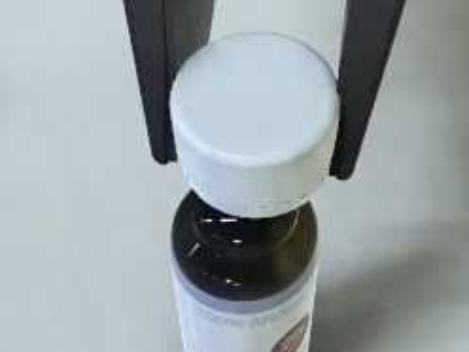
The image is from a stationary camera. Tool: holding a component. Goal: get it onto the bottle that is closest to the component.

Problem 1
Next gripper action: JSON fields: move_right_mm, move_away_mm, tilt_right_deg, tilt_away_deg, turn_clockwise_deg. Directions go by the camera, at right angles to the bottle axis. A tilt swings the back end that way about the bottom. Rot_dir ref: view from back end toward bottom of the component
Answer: {"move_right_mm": -2.0, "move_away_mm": 0.5, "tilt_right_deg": 2, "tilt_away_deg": 6, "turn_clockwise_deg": 0}

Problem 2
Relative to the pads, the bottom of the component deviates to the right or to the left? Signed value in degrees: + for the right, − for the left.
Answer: 0

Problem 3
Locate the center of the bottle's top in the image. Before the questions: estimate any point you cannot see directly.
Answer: (245, 193)

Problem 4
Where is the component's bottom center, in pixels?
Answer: (258, 150)

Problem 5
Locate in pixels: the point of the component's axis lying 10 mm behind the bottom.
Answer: (256, 107)

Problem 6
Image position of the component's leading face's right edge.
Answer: (334, 147)

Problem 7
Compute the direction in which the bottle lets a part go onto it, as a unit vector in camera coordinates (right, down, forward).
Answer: [-0.07, 0.71, 0.70]

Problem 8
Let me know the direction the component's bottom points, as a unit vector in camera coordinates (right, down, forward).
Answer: [-0.05, 0.64, 0.77]

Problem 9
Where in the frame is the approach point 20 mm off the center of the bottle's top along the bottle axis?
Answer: (243, 103)

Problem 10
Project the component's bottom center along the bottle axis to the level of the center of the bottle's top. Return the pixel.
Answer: (258, 196)
